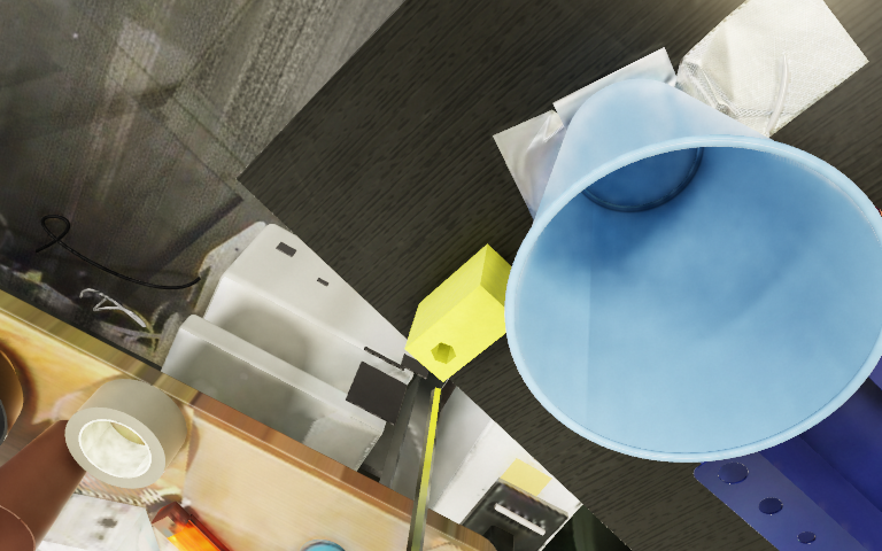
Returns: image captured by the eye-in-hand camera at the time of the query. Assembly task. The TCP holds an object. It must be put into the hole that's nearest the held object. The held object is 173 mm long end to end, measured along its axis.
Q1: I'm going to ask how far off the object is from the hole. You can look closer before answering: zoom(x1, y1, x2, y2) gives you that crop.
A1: zoom(350, 330, 500, 480)
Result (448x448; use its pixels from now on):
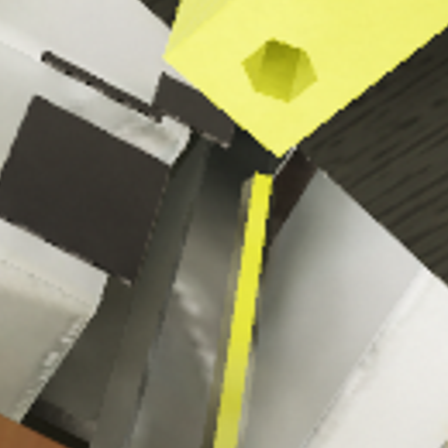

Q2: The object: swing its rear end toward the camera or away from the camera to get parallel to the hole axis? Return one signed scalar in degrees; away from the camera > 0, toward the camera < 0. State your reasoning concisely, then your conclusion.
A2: Leading end at (260, 185)
50 mm back along its center line: (217, 395)
If it were straight, that would be at (200, 443)
The difference has a component of 47.1 px toward the camera
At about 6.39 px/mm, that's 47.1 / 6.39 = 7.4 mm
Its rear end leans asin(7.4 / 50) = 9° that way, so its leading end points away from the camera
=> 9

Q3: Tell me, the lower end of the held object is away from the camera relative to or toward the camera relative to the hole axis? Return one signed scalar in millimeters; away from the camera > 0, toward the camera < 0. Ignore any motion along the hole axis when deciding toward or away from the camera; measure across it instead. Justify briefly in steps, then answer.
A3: Leading end at (260, 185), hole at (279, 71)
Gap along the axis ≈ 15.5 mm
Pushed straight in, it lands at (275, 120)
Its miss has a component of 48.9 px away from the camera
Scale that way ≈ 5.69 px/mm
Offset = 48.9 / 5.69 = 8.6 mm
=> 8.6

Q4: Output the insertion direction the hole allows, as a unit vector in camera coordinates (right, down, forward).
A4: [0.14, -0.46, 0.88]

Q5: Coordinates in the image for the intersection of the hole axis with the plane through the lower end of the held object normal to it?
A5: (264, 134)
